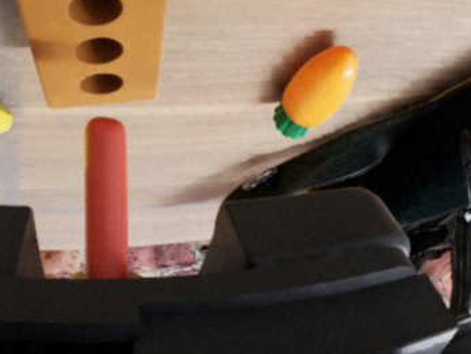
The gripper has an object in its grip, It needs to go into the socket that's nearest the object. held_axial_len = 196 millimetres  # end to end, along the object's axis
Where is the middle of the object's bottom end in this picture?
(104, 120)
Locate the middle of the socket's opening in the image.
(98, 51)
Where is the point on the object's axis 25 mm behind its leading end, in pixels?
(100, 185)
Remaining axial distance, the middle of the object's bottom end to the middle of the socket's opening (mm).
33 mm
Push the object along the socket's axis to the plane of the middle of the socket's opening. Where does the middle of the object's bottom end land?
(97, 45)
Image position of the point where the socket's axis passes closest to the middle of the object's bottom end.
(105, 125)
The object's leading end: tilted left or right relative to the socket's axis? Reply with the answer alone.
Right
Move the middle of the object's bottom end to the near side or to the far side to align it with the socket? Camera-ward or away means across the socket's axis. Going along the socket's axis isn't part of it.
Far side
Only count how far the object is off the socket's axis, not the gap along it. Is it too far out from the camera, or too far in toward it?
Too far in toward the camera, 4 mm.
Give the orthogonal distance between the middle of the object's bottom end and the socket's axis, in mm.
4
